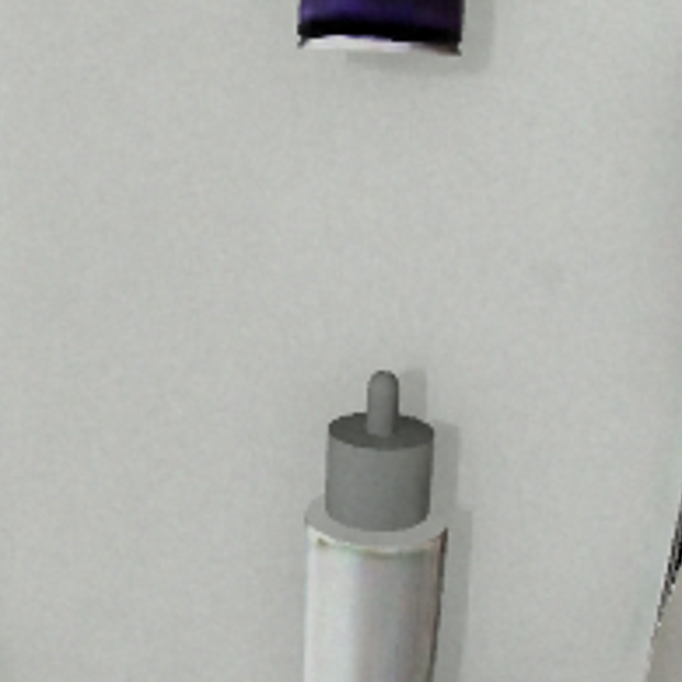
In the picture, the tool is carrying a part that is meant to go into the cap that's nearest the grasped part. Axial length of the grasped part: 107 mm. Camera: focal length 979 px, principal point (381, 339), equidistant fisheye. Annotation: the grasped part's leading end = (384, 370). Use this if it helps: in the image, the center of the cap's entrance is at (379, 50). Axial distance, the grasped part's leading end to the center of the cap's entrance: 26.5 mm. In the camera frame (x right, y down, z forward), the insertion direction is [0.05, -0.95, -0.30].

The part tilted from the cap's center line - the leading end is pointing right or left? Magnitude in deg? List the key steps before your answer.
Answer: Leading end at (384, 370)
30 mm back along its center line: (368, 668)
If it were straight, that would be at (368, 661)
The difference has a component of 0.2 px right
At about 10.37 px/mm, that's 0.2 / 10.37 = 0.0 mm
Its rear end leans asin(0.0 / 30) = 0° that way
So: 0°
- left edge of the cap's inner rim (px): (310, 47)
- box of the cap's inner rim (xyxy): [311, 47, 446, 54]
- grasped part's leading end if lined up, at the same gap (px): (363, 369)
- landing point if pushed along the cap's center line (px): (401, 51)
